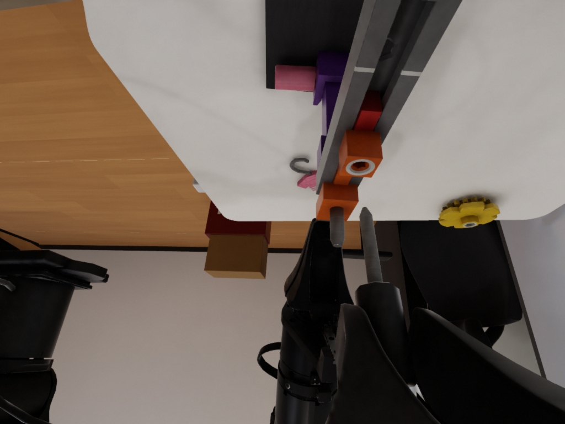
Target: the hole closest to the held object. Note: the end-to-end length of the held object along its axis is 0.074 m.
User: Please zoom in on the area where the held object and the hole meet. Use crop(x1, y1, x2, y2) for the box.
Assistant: crop(270, 120, 430, 280)
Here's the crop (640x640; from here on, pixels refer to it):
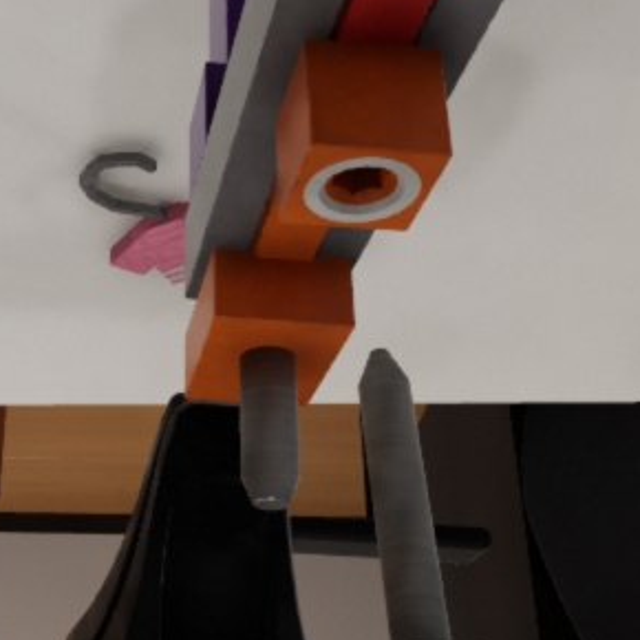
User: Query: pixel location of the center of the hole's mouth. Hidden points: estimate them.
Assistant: [361, 191]
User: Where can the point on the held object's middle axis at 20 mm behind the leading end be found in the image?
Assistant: [399, 497]
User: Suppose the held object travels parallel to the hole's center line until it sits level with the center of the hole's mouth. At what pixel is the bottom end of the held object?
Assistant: [366, 183]
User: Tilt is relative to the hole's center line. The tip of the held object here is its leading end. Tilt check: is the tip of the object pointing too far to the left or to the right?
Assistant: left
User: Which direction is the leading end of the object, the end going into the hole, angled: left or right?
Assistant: left
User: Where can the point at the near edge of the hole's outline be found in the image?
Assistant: [359, 168]
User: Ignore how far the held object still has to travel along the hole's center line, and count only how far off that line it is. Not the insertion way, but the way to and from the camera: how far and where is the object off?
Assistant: 1.8 mm too close to the camera
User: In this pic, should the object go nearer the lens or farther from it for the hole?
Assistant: Farther
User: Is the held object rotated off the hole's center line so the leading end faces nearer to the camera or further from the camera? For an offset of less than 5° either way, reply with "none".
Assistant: further
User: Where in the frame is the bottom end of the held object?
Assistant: [378, 351]
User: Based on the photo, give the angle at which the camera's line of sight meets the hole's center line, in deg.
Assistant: 56.0
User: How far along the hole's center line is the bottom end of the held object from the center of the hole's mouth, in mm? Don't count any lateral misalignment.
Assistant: 24.6 mm
